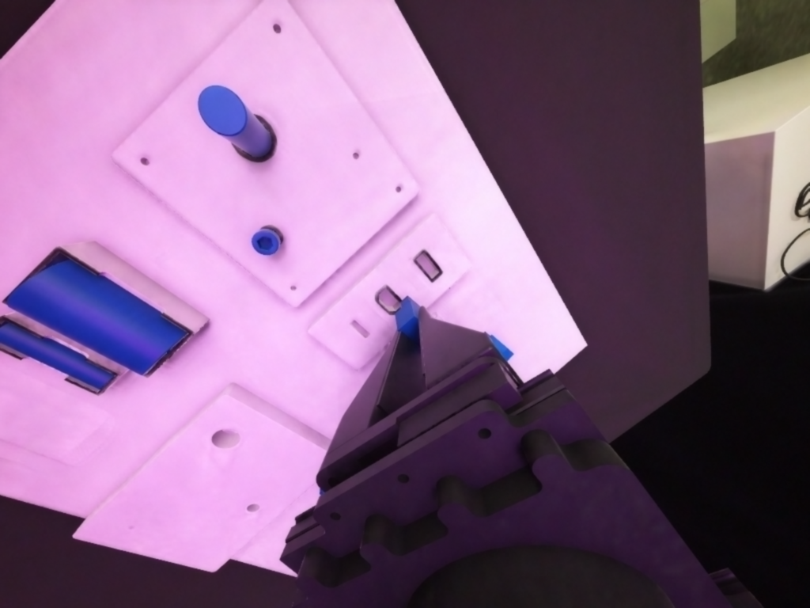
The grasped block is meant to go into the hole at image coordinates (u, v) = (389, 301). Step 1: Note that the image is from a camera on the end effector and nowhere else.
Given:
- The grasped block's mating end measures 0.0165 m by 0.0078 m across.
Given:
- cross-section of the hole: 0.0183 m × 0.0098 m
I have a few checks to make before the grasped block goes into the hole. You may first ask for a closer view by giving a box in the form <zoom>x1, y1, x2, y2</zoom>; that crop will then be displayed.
<zoom>360, 260, 460, 360</zoom>
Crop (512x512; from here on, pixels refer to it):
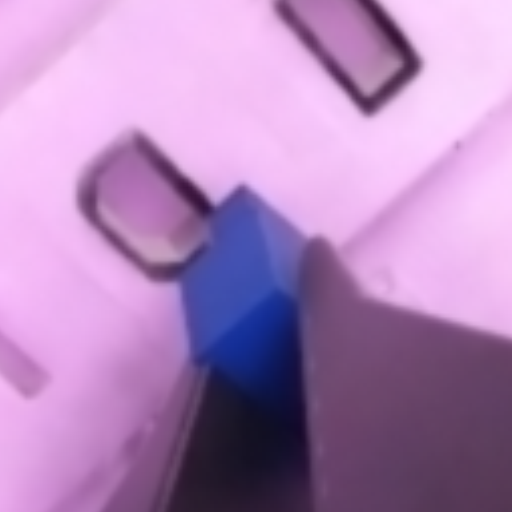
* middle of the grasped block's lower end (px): [267, 244]
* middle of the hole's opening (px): [149, 214]
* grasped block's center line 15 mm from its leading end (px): [287, 316]
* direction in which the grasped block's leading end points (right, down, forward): [-0.12, -0.51, 0.85]
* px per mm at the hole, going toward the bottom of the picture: 6.8
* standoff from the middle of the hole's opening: 30.0 mm
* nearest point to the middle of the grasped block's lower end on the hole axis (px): [199, 297]
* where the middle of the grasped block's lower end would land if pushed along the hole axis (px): [207, 169]
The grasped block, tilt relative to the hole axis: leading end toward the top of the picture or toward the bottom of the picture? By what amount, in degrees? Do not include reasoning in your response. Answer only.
11° up
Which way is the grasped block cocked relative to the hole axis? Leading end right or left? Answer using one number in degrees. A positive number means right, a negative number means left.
+7
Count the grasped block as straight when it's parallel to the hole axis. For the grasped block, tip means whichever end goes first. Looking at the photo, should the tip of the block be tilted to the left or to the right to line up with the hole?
To the left.
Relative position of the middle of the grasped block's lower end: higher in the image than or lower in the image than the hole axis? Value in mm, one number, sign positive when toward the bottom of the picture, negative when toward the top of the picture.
-5.9
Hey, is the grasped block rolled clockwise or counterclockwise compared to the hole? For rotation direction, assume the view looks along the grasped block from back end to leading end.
counterclockwise
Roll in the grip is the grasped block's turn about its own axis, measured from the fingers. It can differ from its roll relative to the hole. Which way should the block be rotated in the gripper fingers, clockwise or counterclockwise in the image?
Clockwise
